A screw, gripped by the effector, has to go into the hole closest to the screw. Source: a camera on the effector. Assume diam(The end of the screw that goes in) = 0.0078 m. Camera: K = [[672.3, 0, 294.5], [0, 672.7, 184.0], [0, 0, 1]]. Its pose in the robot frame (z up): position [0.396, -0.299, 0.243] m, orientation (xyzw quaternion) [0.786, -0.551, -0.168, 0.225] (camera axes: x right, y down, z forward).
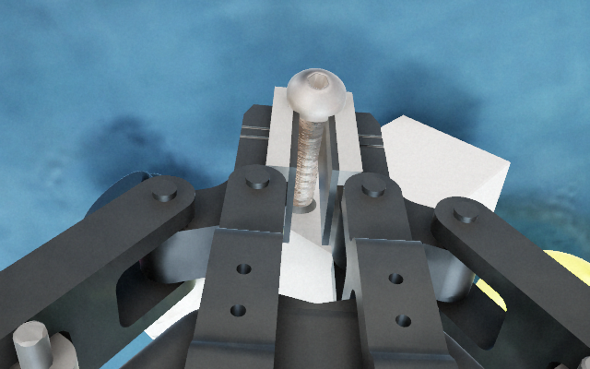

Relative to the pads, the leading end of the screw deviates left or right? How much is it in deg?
0°
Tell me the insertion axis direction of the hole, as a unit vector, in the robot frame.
[-0.97, -0.22, 0.00]
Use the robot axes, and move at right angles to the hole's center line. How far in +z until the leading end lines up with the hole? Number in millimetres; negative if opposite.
0
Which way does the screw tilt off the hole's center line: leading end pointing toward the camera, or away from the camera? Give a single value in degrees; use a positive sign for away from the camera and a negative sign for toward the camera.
25
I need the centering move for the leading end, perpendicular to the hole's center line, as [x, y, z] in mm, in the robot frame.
[-0.1, 0.6, -0.3]
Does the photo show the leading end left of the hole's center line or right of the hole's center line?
right
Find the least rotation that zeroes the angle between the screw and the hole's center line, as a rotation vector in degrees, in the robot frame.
[-6, 25, -2]
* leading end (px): (300, 198)
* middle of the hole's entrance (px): (297, 202)
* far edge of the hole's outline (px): (299, 192)
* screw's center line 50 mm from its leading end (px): (316, 93)
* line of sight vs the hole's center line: 56°
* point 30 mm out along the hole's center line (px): (310, 116)
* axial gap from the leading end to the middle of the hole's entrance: 2 mm
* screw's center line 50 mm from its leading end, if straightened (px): (323, 43)
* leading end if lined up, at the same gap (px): (298, 197)
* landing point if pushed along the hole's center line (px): (299, 203)
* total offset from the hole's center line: 1 mm
